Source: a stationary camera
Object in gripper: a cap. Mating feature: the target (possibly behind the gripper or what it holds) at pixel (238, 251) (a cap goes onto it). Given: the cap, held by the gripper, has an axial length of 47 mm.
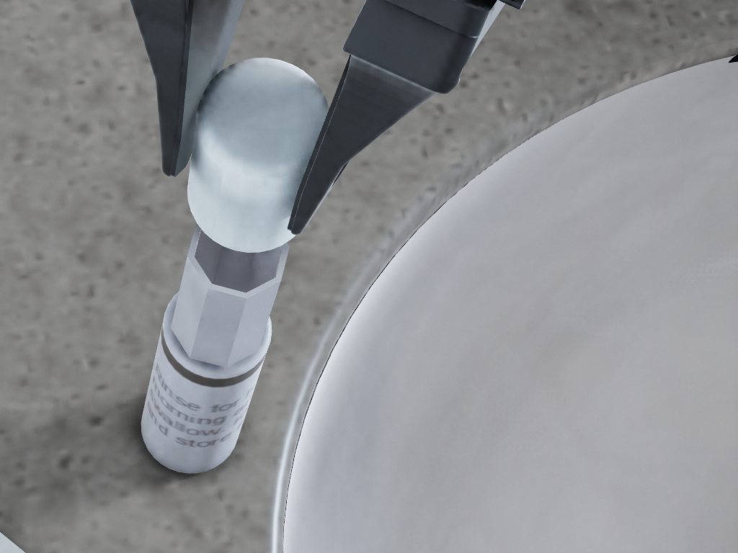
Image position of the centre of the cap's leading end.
(249, 197)

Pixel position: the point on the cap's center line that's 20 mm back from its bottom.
(255, 163)

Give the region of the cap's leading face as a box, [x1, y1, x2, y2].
[188, 142, 310, 254]

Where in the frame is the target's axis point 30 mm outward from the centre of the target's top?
(254, 195)

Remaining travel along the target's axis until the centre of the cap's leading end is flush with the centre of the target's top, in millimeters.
4.4 mm

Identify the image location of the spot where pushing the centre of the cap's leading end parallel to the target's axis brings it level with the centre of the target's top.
(247, 205)

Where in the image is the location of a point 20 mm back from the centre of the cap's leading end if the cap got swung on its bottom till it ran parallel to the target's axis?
(260, 159)

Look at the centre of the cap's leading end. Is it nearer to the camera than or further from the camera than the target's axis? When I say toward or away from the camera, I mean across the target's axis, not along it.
further

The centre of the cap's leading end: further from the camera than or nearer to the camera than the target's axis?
further

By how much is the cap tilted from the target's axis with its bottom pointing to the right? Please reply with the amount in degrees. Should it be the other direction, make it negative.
2

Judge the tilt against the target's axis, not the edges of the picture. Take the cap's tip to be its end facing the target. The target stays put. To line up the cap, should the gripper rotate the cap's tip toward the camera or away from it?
Rotate the tip 4° toward the camera.

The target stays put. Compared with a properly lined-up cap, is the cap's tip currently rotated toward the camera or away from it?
The tip is rotated 4° away from the camera.

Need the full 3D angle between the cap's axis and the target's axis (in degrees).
4
